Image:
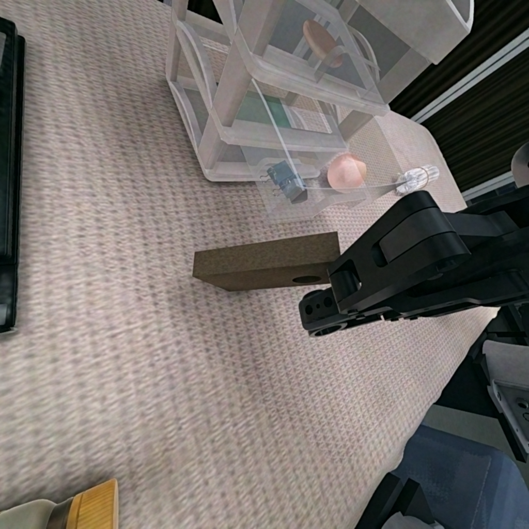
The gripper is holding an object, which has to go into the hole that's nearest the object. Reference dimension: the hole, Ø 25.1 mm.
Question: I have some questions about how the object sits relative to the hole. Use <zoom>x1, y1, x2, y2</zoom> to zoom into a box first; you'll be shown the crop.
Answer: <zoom>260, 250, 370, 360</zoom>
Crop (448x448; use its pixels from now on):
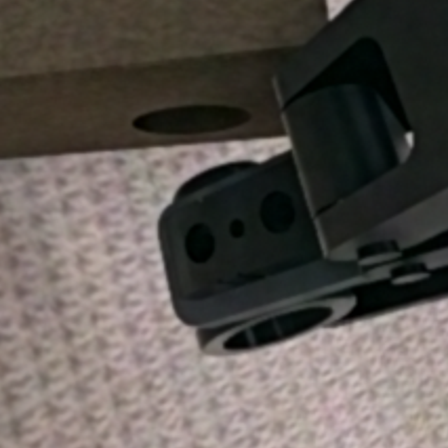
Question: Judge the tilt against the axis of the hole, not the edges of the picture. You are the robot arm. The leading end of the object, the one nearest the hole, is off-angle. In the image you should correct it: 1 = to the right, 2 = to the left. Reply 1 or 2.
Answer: 1
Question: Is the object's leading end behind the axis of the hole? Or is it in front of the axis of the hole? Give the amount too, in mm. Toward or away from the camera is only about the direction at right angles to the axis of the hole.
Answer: 3.8 mm in front
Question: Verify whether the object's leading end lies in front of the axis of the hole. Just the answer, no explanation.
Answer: yes
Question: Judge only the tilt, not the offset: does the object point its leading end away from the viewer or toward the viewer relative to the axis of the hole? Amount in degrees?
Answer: 12 degrees away
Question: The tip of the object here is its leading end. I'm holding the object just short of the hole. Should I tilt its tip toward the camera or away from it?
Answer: Toward the camera.
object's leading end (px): (217, 182)
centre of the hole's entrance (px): (191, 120)
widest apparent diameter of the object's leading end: 102 px
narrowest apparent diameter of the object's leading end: 37 px
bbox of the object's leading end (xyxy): [169, 157, 265, 206]
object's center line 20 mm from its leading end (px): (256, 275)
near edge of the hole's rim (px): (189, 105)
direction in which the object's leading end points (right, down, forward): [-0.24, -0.81, 0.54]
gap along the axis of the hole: 14.2 mm
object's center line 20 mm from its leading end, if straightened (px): (227, 284)
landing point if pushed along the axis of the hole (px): (211, 115)
